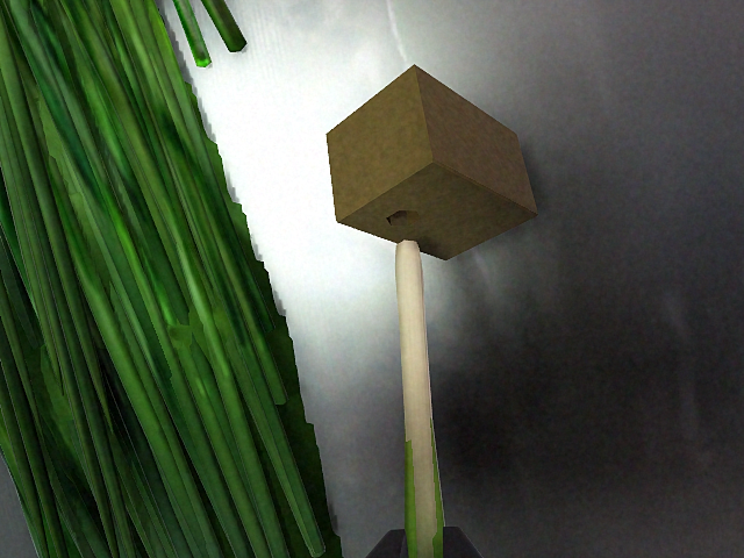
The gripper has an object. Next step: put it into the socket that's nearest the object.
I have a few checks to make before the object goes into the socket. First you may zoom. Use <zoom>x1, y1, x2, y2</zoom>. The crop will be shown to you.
<zoom>290, 170, 510, 390</zoom>
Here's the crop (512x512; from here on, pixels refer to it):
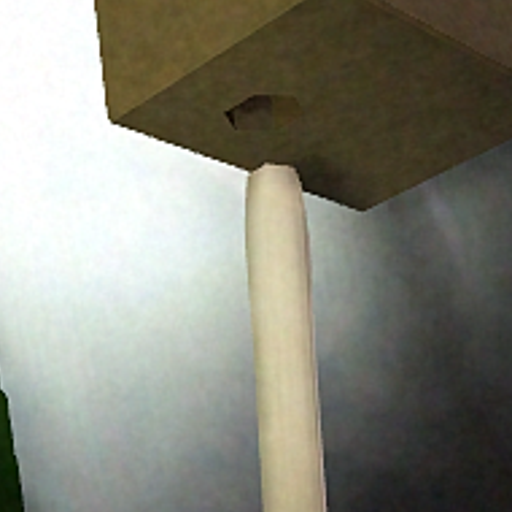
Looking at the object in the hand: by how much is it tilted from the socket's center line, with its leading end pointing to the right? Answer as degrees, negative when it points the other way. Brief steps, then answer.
Leading end at (273, 170)
30 mm back along its center line: (289, 420)
If it were straight, that would be at (317, 438)
The difference has a component of 24.3 px to the left
At about 10.23 px/mm, that's 24.3 / 10.23 = 2.4 mm
Its back end leans asin(2.4 / 30) = 5° that way, so its leading end points to the right
Answer: 5
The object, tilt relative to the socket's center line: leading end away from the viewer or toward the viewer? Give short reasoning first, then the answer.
If it were straight, the object would be seen about 64° from end-on
It's seen about 53° from end-on
Its back end leans 64 - 53 = 11° toward the viewer, so its leading end points away from the viewer
Answer: Away
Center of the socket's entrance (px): (264, 113)
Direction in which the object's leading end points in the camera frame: [-0.02, -0.83, 0.55]
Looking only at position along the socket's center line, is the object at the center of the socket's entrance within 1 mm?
No
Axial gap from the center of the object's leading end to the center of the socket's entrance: 7.1 mm
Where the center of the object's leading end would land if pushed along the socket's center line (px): (263, 112)
